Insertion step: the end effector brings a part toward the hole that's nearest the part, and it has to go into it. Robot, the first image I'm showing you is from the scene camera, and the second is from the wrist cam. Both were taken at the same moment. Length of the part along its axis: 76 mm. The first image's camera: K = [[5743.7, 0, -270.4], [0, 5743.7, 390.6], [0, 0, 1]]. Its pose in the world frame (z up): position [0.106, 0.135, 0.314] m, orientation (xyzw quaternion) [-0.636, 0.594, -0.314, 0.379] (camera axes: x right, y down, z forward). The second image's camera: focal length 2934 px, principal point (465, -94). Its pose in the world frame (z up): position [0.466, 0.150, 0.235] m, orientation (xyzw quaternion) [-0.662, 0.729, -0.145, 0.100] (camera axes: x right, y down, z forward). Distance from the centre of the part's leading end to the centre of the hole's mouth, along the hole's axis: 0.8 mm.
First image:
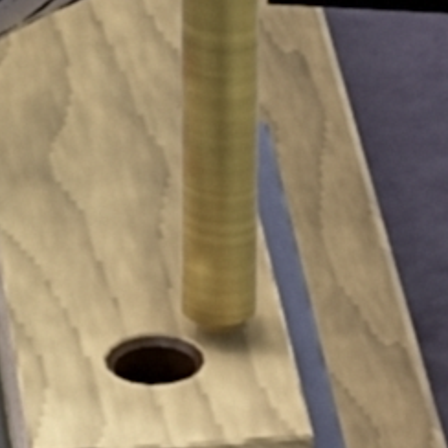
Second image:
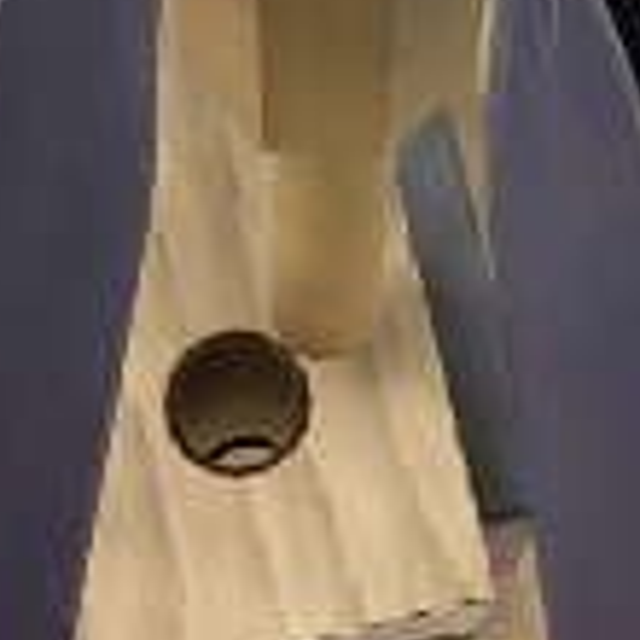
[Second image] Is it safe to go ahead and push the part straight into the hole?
No. Tilt the part's top 3 degrees down in the image, pivoting on its lower end. Move the part 4 mm left and 5 mm down in the image. Then slide it straight in.
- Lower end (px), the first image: (218, 324)
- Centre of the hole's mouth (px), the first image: (154, 358)
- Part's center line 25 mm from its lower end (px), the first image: (219, 36)
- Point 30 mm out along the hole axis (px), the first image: (149, 20)
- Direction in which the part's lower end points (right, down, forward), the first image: [0.03, 0.88, 0.47]
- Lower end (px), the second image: (323, 313)
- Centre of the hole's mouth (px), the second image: (237, 402)
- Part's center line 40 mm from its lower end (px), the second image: (329, 44)
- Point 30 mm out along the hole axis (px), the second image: (218, 272)
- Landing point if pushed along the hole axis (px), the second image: (323, 316)
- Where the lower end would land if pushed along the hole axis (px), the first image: (218, 332)
